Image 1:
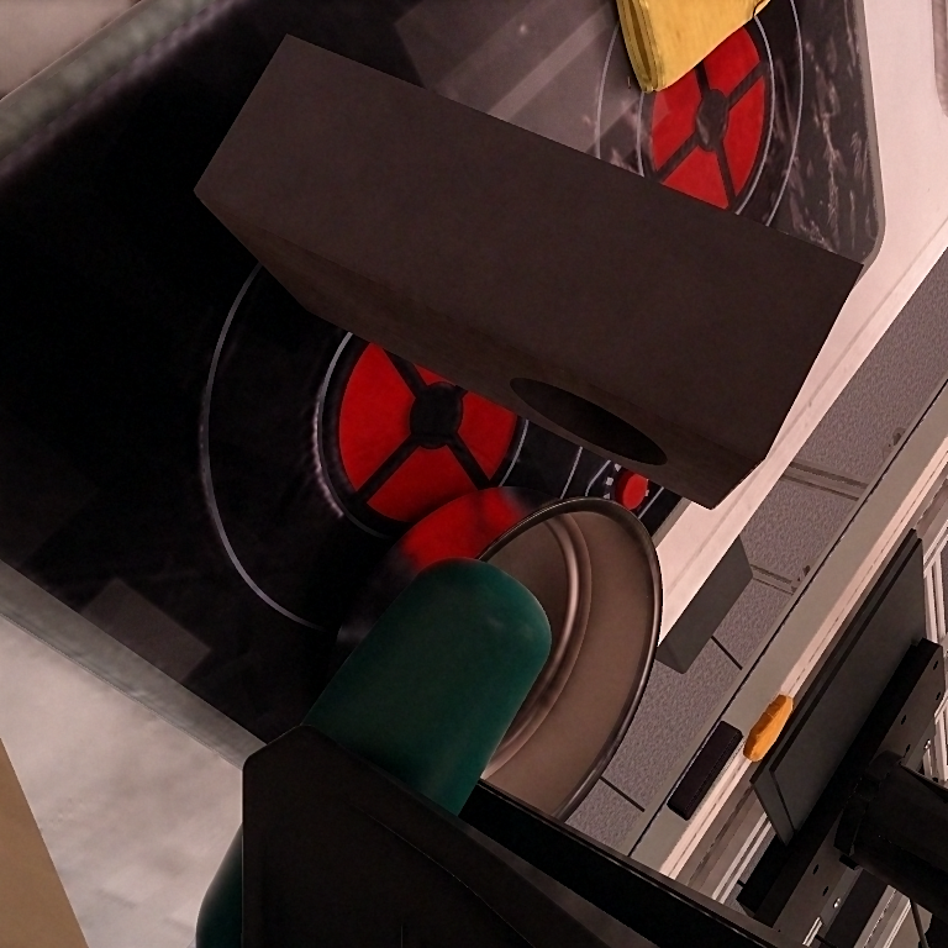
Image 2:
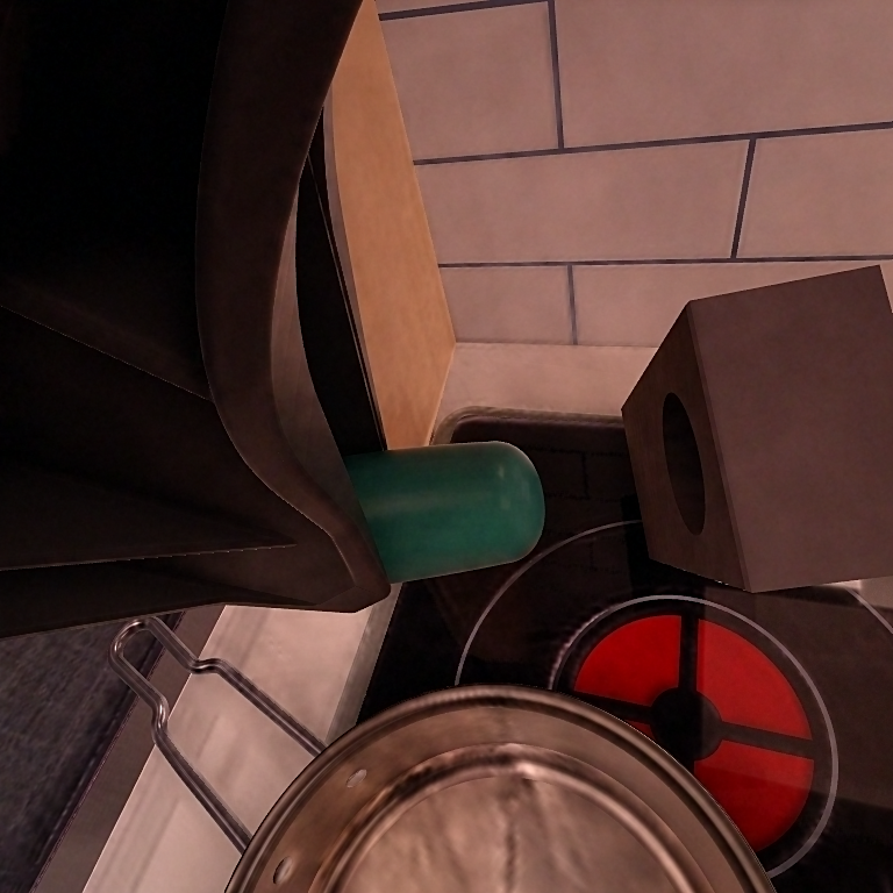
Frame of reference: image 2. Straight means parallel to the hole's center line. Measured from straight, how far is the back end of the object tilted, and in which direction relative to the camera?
3°, away from the camera

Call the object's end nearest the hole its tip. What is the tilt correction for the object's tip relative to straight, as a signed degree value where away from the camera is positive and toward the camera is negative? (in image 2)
+3°

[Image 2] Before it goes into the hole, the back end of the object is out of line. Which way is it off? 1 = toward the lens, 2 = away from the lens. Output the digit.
2

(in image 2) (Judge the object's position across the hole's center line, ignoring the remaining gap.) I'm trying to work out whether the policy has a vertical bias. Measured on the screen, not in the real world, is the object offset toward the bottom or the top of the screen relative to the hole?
Bottom
